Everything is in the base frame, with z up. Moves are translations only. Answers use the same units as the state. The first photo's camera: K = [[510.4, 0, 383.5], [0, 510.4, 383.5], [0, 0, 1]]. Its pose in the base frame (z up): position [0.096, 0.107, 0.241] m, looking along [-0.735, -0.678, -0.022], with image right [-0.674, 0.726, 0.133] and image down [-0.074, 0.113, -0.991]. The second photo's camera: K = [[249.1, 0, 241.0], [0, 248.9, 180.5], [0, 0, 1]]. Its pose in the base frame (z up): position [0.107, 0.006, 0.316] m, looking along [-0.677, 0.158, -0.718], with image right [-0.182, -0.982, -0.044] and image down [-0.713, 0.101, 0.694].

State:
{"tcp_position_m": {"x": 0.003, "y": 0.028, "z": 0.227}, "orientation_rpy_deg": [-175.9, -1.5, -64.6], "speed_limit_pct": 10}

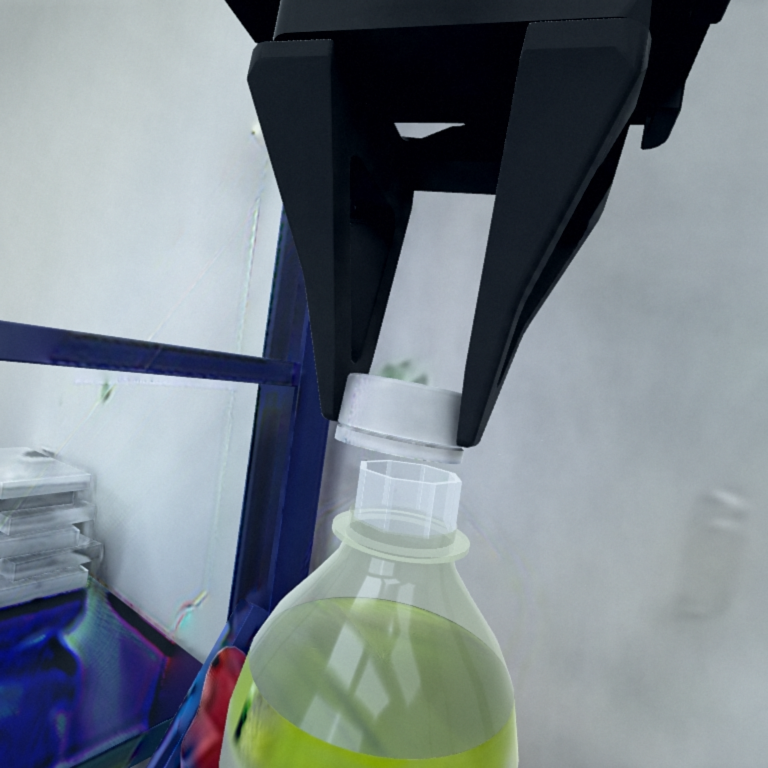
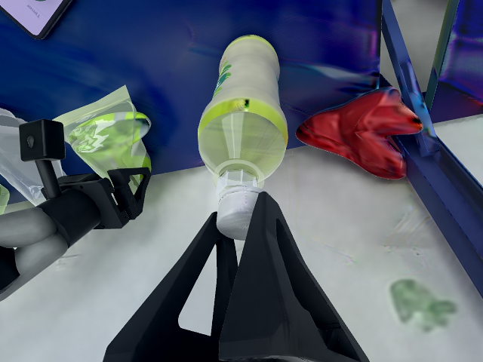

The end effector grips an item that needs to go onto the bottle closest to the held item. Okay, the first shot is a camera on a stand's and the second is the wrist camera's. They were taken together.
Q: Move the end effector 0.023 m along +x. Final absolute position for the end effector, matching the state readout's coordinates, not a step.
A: {"x": 0.026, "y": 0.028, "z": 0.227}
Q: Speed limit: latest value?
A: 10%
